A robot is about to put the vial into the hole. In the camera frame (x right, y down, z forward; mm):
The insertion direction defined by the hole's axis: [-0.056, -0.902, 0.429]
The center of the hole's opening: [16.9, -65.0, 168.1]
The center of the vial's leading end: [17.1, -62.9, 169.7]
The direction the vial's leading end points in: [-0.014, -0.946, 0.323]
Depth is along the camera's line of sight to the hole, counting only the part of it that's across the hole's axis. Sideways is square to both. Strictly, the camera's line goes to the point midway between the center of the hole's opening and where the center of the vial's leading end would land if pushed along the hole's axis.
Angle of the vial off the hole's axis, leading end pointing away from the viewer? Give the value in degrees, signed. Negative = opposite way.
-6.0

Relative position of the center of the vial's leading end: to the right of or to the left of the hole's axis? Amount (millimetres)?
Left, 0.3 mm

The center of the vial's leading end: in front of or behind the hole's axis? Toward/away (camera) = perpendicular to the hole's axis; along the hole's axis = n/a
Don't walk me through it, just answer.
Behind

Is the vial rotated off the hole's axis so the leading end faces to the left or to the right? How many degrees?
Right, 3.6 degrees
